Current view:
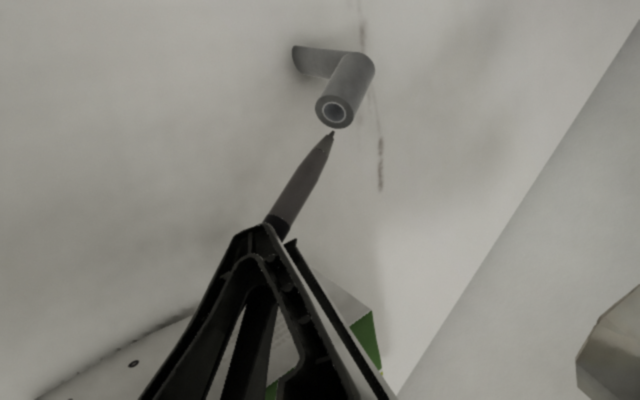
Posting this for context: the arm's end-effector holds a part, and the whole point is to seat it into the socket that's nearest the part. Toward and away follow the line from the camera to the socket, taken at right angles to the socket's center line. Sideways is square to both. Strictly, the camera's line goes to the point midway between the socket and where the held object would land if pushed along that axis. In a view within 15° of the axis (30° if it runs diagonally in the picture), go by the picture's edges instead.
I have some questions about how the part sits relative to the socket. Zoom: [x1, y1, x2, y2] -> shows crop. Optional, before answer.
[250, 80, 380, 210]
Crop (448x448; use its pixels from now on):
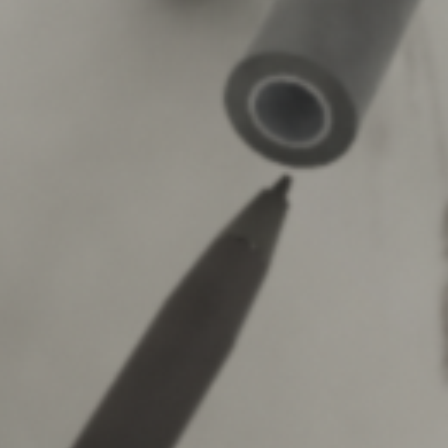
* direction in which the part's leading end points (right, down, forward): [0.46, -0.80, 0.40]
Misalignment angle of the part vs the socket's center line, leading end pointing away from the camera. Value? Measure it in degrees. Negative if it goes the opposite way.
-15
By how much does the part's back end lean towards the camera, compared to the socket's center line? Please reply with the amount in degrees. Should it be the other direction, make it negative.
-15
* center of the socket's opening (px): (289, 112)
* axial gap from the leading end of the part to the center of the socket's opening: 2.8 mm
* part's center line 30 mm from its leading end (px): (160, 387)
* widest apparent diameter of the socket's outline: 74 px
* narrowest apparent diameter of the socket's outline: 57 px
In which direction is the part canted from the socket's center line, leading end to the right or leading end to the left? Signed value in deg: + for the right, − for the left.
+4
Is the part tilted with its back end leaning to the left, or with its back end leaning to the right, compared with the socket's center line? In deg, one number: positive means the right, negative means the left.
-4
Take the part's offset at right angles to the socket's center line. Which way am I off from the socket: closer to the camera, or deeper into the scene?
Deeper into the scene.
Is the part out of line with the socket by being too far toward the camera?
No
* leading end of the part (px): (289, 175)
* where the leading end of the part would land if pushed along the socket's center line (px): (296, 160)
